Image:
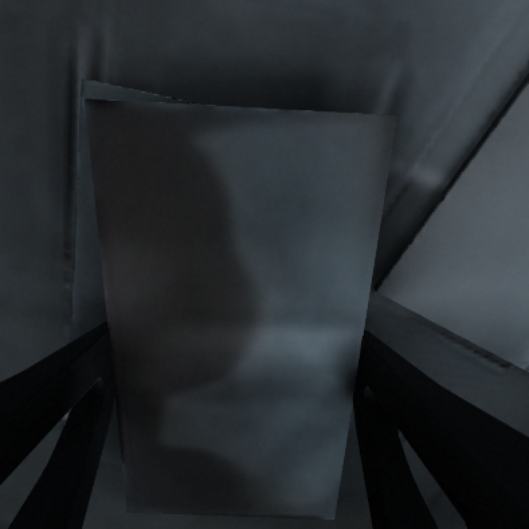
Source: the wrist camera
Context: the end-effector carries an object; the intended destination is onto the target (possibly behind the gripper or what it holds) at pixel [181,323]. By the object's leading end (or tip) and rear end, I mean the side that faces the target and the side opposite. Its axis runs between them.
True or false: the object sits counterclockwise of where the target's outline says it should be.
True.
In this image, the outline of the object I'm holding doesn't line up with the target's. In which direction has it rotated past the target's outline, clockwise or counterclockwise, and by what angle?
Counterclockwise, 9°.
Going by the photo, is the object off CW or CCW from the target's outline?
It's off 9° CCW.
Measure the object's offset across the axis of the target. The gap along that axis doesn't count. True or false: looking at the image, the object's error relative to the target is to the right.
True
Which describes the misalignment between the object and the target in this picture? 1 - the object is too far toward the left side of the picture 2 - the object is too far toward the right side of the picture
2
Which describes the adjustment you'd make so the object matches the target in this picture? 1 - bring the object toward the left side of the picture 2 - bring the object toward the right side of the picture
1
